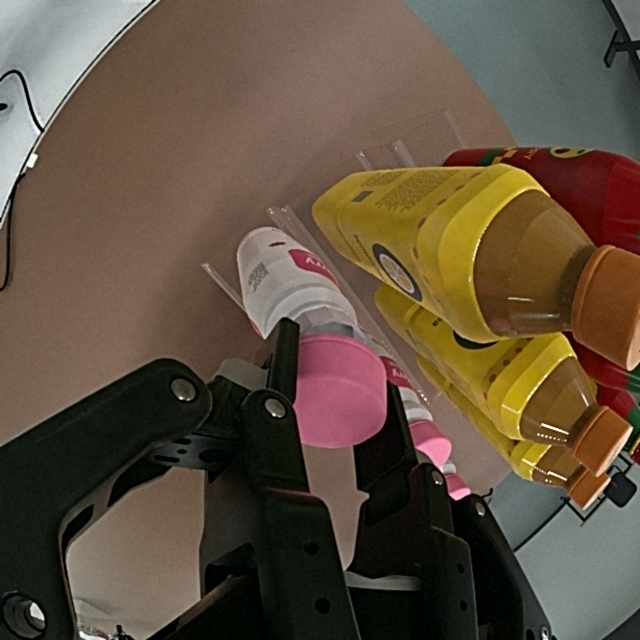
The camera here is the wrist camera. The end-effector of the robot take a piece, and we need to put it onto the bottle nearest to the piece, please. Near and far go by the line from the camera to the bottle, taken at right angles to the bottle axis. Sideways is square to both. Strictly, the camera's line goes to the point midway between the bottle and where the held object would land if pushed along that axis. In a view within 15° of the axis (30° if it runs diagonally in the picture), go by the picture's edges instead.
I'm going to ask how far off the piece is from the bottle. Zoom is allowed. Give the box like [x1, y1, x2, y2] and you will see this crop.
[260, 290, 440, 470]
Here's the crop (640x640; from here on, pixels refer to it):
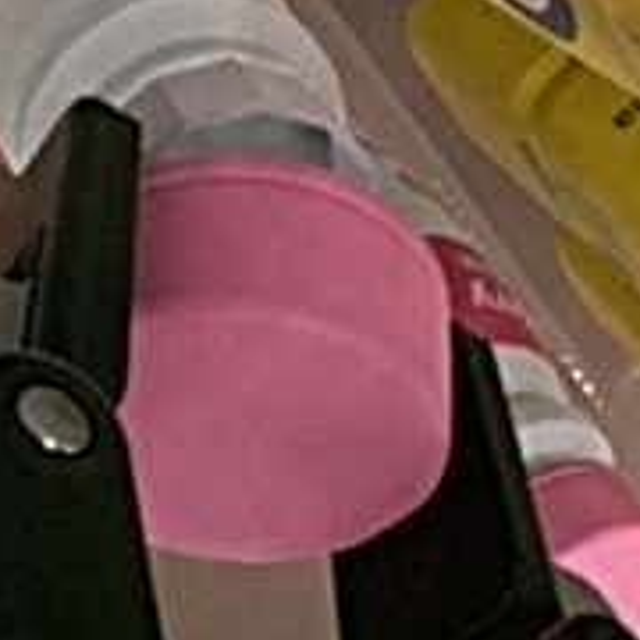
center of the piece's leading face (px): [247, 301]
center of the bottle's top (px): [244, 243]
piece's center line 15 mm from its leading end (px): [233, 420]
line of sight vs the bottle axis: 35 degrees
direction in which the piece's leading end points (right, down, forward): [0.11, -0.60, 0.79]
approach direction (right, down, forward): [-0.28, -0.38, 0.88]
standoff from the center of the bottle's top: 11.4 mm
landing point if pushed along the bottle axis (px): [215, 246]
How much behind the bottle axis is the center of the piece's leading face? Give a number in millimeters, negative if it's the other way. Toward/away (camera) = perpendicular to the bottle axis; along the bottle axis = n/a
-1.6
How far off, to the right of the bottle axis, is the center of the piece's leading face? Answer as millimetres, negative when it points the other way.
-2.8
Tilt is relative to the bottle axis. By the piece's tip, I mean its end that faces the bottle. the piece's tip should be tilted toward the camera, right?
no
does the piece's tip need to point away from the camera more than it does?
yes
